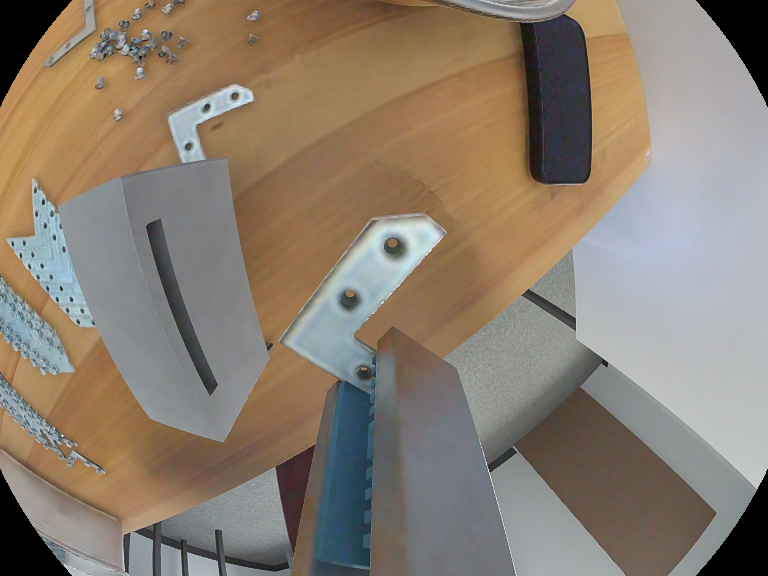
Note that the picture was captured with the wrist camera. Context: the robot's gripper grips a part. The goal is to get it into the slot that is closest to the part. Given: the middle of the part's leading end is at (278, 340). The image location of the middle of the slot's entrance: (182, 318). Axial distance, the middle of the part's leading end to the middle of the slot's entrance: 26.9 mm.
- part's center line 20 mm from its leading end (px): (357, 335)
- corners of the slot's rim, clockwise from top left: (145, 224), (160, 218), (218, 384), (210, 396)
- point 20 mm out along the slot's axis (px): (241, 322)
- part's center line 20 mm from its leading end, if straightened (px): (357, 343)
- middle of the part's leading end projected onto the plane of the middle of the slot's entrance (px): (197, 333)
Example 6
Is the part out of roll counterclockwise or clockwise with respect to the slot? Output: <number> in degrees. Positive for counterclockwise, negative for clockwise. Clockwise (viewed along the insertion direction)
-1
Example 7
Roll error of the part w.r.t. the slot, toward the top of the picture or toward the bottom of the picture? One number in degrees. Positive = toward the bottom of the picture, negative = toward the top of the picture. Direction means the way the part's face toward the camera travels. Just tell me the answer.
-1
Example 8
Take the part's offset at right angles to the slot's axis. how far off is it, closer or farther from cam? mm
farther, 7.1 mm
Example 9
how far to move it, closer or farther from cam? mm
closer, 7.1 mm
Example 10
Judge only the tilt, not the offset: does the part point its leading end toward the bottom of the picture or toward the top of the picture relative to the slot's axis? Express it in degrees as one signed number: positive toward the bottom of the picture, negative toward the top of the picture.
5
